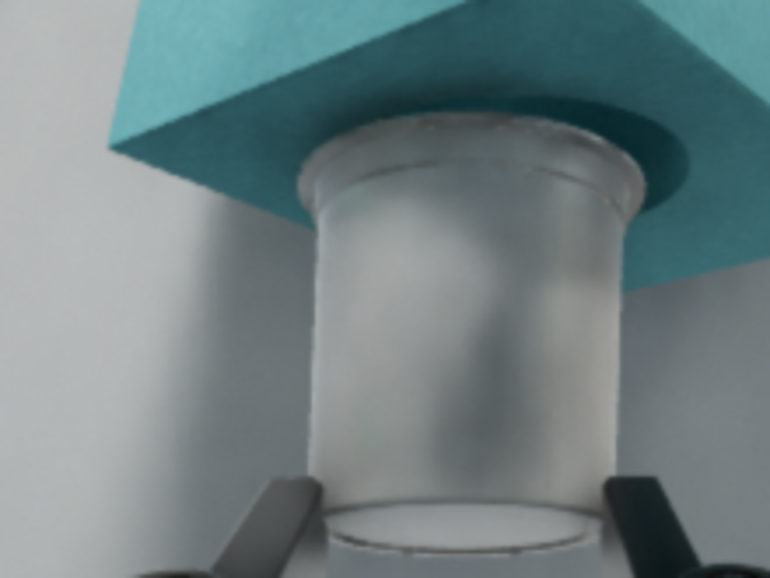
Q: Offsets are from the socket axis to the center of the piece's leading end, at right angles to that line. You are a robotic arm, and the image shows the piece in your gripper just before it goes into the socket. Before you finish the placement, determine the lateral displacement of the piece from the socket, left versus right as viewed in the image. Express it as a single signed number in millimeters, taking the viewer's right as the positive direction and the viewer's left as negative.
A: -5.9 mm

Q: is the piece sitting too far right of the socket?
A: no

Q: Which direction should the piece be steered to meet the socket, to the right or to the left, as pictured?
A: It should be steered to the right.

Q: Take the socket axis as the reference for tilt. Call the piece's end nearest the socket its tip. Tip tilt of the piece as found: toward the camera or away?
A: As found, the tip is tilted 2.0° away from the camera.

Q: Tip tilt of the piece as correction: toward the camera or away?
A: As correction, the tip should be tilted 2.0° toward the camera.

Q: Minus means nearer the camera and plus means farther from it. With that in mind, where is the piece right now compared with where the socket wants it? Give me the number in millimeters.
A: -3.8 mm

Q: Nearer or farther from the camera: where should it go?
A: farther
